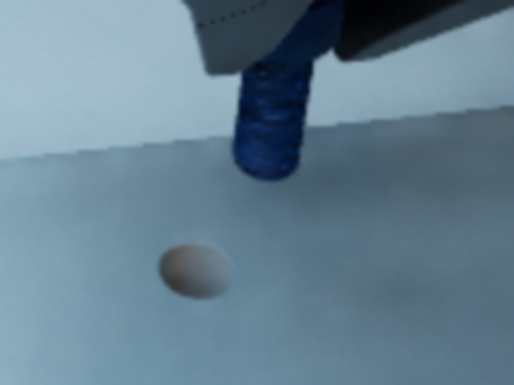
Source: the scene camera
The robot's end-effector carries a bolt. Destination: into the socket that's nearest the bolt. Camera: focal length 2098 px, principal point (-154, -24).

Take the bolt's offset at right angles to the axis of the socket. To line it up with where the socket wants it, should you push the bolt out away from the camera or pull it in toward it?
Pull in
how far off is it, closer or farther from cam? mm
farther, 6.0 mm
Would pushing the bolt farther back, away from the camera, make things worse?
Yes
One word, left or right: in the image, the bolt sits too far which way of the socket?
right
